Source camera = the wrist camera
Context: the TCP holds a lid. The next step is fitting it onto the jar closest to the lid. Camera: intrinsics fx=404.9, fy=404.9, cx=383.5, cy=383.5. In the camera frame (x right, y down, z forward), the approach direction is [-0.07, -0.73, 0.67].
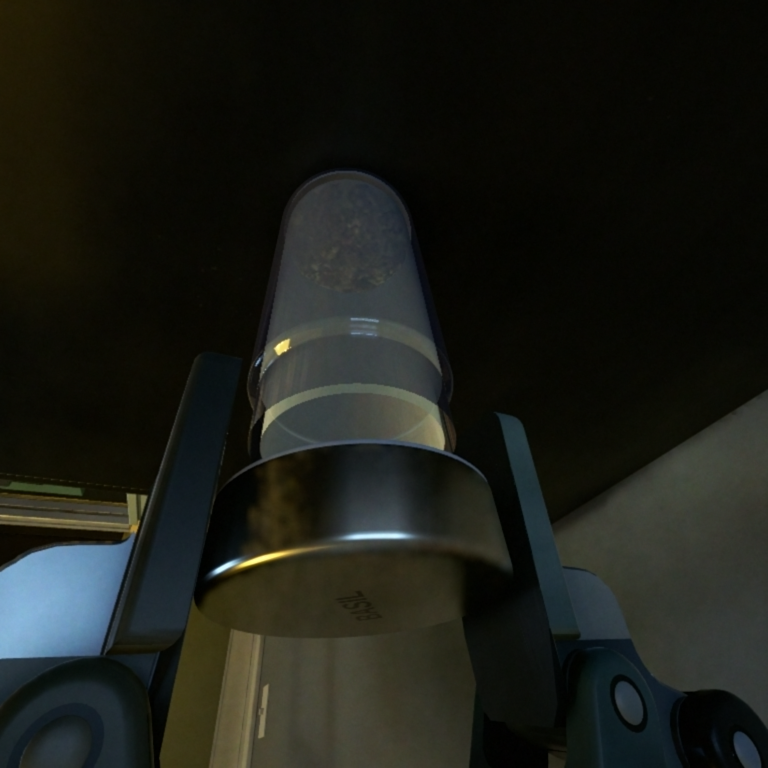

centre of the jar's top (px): (352, 404)
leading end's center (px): (356, 514)
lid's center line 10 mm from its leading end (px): (358, 578)
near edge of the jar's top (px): (350, 326)
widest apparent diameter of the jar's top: 201 px
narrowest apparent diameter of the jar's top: 130 px
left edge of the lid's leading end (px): (217, 522)
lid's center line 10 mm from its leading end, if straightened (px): (357, 578)
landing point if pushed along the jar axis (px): (353, 397)
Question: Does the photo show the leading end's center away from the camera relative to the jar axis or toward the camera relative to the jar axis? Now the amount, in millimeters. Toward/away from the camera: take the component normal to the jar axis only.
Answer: 2.3 mm toward
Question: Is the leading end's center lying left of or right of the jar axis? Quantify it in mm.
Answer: 0.1 mm right
